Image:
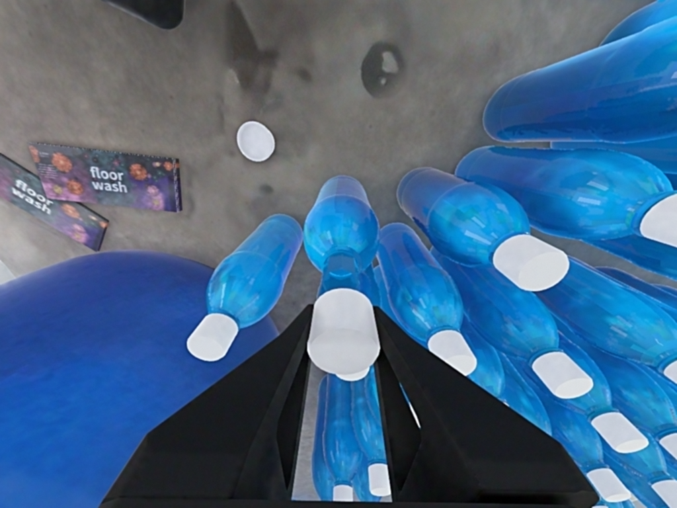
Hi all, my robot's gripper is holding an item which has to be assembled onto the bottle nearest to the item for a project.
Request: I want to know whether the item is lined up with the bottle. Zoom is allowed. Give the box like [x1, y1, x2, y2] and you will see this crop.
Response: [280, 210, 430, 360]
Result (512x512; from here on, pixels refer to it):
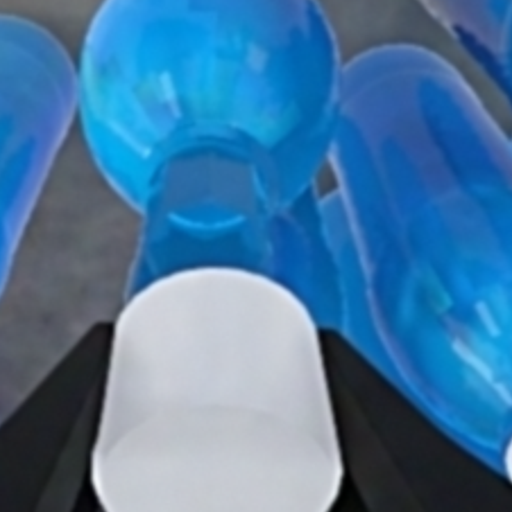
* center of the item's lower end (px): [214, 351]
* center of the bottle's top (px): [206, 251]
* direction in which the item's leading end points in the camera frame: [0.01, -0.46, 0.89]
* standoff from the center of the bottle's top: 34.1 mm
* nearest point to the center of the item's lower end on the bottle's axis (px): [203, 379]
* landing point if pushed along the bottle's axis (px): [215, 227]
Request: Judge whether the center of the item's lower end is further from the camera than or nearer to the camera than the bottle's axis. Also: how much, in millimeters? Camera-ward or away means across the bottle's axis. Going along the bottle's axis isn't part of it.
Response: 5.7 mm nearer
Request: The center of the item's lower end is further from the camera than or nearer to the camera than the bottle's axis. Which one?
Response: nearer
